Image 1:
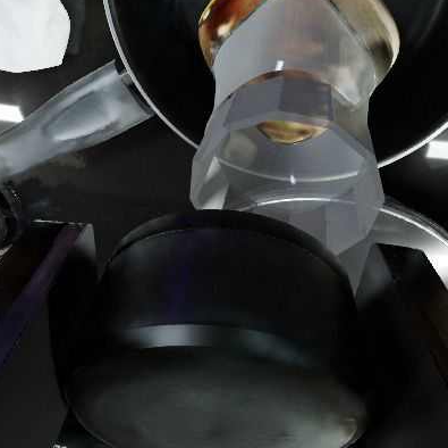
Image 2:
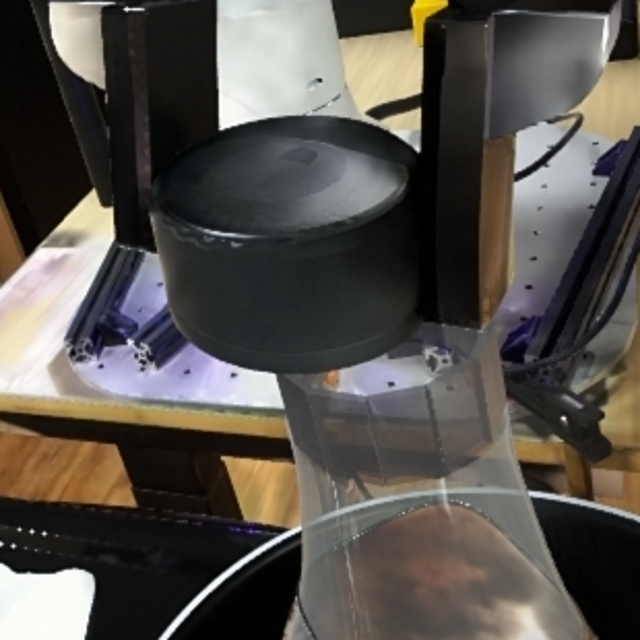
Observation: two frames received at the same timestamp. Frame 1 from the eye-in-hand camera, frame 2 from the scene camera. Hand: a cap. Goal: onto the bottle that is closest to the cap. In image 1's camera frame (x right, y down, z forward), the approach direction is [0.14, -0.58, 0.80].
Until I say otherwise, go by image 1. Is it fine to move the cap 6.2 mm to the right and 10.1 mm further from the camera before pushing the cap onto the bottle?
No. That move goes the wrong way. Tilt the cap's tail end 6.3° to the left, pivoting on its leading end. Move the cap 6.2 mm to the right and 10.1 mm nearer to the camera. Then guide it straight on.
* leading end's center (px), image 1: x=231, y=291
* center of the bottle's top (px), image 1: x=282, y=199
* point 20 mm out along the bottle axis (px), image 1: x=273, y=293
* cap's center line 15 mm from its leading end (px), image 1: x=224, y=386
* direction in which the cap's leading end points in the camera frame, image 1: [0.03, -0.58, 0.81]
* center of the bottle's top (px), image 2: x=376, y=327
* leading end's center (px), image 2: x=298, y=288
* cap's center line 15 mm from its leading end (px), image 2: x=286, y=198
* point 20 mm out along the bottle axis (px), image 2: x=352, y=217
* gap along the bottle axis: 13.8 mm
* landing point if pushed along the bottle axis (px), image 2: x=317, y=364
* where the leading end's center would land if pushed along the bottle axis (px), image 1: x=243, y=233
